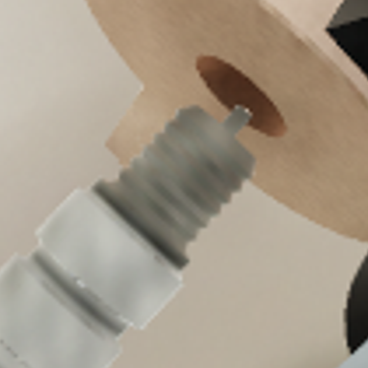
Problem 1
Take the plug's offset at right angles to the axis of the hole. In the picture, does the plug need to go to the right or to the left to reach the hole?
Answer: It needs to go to the left.

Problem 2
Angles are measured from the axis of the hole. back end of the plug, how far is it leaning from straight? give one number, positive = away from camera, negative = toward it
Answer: +13°
